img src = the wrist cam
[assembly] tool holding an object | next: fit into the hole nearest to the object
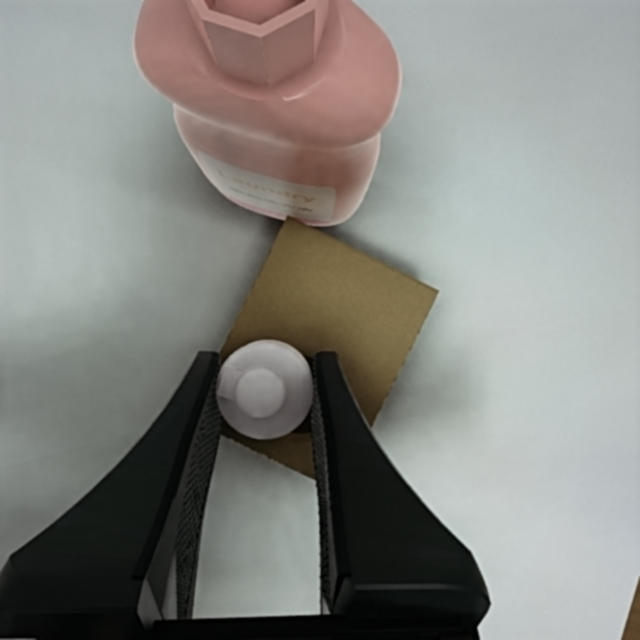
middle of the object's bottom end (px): (268, 383)
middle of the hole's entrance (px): (299, 399)
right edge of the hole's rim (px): (343, 399)
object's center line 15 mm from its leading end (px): (264, 391)
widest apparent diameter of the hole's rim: 88 px
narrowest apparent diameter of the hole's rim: 86 px
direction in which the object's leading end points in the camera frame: [-0.03, 0.00, 1.00]

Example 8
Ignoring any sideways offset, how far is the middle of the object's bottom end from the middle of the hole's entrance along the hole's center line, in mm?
Unclear when looking along the axis: about 0 to 14 mm. A look from the side would settle it.
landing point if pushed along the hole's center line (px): (271, 379)

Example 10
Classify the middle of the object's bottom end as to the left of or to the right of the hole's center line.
left

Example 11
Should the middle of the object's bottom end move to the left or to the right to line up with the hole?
right

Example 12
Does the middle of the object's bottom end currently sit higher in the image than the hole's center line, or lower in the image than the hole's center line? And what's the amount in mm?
higher, 6.3 mm

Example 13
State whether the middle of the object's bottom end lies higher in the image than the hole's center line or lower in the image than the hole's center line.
higher
